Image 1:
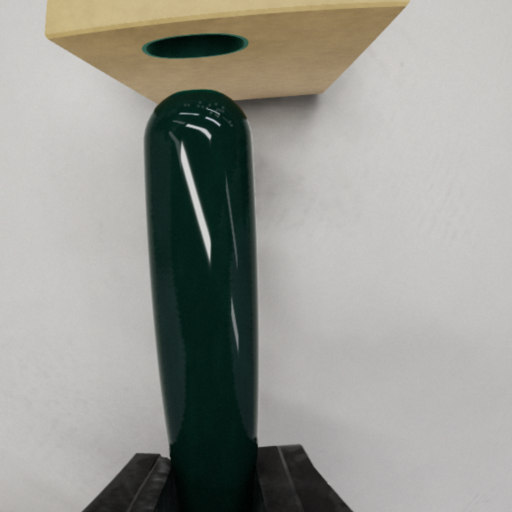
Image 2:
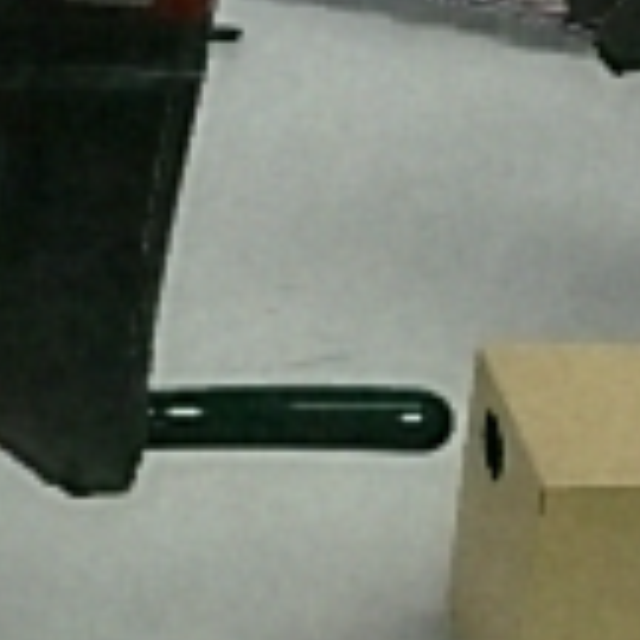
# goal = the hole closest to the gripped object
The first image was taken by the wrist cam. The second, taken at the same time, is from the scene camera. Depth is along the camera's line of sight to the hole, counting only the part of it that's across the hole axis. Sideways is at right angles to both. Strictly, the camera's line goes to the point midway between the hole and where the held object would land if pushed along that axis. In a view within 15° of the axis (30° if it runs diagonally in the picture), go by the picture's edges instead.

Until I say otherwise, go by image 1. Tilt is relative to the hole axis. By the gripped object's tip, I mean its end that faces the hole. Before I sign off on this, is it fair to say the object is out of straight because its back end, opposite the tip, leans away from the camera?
No

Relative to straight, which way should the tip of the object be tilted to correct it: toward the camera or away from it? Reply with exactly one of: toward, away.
toward

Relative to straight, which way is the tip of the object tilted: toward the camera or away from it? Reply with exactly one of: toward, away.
away

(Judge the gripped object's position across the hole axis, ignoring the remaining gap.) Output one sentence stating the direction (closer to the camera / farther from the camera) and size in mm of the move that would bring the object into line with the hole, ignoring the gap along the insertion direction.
Move it 5.8 mm farther from the camera.
